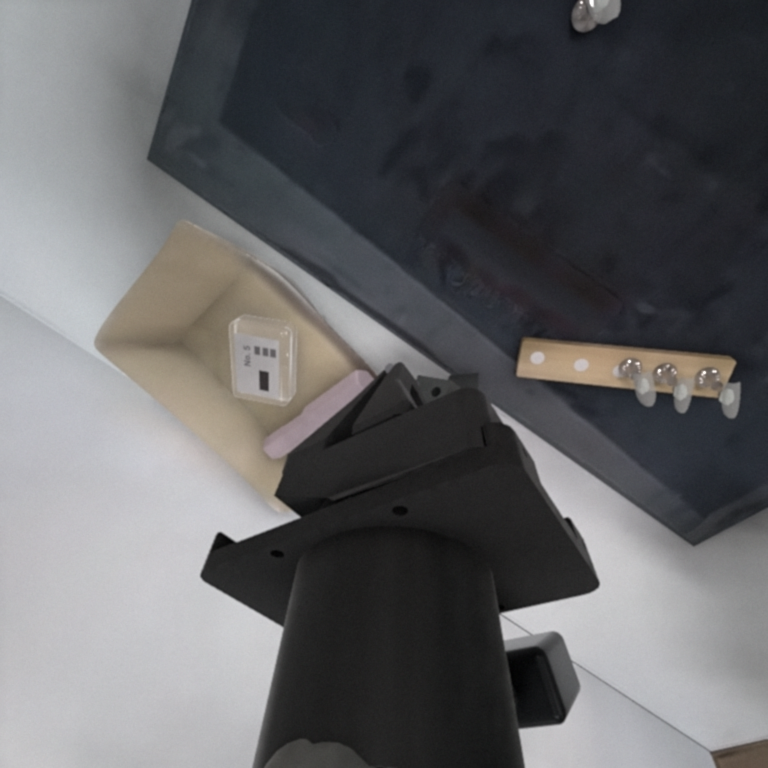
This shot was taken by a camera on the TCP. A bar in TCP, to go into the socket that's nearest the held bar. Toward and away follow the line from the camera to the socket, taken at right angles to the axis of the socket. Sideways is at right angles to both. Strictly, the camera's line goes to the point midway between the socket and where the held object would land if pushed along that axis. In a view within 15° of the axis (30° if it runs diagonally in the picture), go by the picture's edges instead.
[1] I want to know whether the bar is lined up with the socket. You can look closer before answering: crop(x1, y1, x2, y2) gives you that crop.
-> crop(360, 350, 460, 450)
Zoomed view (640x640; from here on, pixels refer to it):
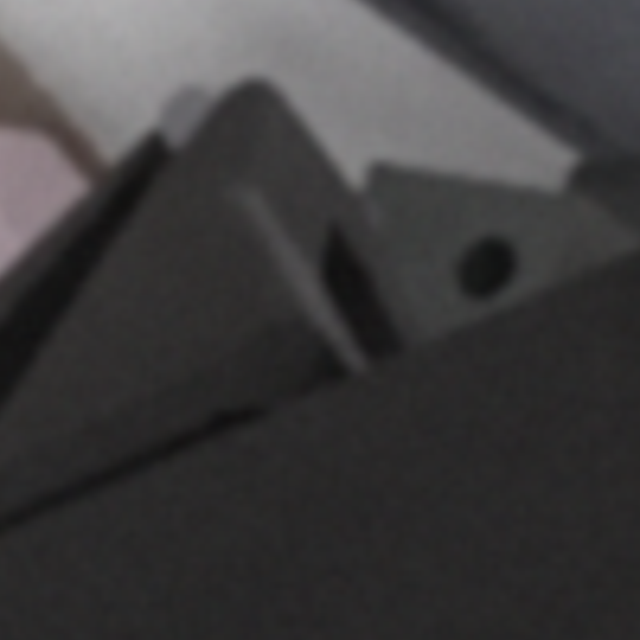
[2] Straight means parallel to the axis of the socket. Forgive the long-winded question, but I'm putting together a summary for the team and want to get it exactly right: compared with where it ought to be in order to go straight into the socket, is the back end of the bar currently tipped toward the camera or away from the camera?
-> Toward
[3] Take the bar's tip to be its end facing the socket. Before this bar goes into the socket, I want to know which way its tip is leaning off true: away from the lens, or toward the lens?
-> Away from the lens
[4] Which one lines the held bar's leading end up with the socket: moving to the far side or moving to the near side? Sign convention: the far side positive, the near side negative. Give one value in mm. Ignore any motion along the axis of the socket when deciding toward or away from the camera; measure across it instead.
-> -5.5
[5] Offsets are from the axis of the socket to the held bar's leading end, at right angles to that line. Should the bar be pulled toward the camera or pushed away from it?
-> pulled
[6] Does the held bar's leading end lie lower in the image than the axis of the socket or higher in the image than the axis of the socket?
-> Lower
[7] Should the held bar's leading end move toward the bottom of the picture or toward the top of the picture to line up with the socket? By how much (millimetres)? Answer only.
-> Up, 3.5 mm
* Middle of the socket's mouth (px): (486, 268)
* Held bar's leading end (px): (352, 228)
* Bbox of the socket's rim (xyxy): [456, 235, 518, 301]
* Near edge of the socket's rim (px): (510, 284)
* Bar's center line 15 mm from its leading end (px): (263, 168)
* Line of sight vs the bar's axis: 33.1°
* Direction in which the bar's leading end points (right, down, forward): [0.51, 0.31, 0.80]
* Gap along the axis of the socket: 10.3 mm
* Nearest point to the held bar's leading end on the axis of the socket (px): (421, 222)
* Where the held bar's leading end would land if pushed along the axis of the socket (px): (419, 273)
